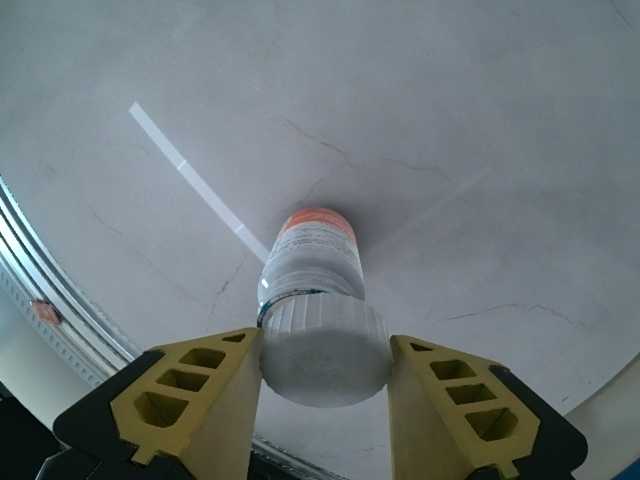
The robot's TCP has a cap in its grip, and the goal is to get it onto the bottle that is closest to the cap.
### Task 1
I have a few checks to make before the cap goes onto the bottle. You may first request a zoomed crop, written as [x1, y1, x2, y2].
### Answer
[200, 190, 460, 450]
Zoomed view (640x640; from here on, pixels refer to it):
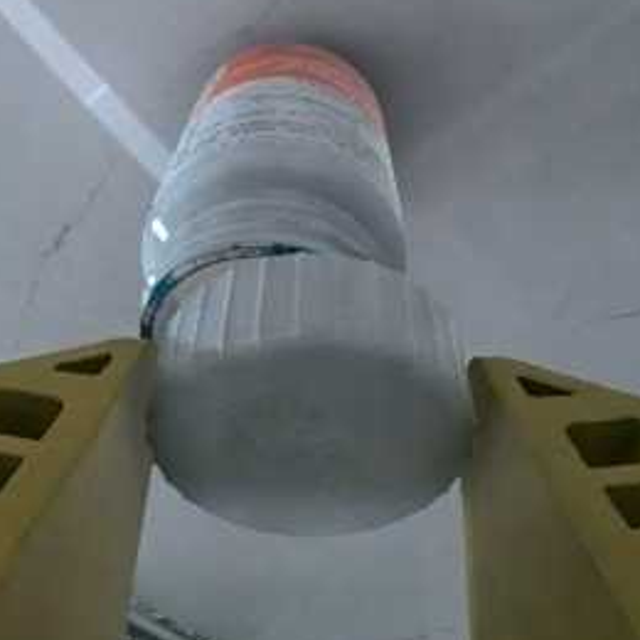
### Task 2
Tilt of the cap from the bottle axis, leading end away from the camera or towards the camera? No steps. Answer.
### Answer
Towards
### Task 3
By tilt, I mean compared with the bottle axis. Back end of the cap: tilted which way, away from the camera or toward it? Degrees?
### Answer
Away from the camera, 2°
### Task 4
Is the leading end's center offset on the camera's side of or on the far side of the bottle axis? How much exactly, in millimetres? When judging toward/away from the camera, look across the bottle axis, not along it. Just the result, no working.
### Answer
Far side, 2.2 mm
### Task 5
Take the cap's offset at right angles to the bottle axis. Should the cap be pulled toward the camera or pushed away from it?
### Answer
pulled
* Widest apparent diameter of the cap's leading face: 300 px
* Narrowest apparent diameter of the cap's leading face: 211 px
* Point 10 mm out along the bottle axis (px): (259, 402)
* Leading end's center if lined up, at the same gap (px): (264, 356)
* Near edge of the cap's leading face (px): (323, 250)
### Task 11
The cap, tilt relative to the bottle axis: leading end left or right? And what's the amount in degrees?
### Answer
Left, 1°
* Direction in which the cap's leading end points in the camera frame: [0.03, -0.43, 0.90]
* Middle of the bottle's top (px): (264, 352)
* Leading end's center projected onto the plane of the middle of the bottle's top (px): (311, 366)
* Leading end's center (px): (311, 371)
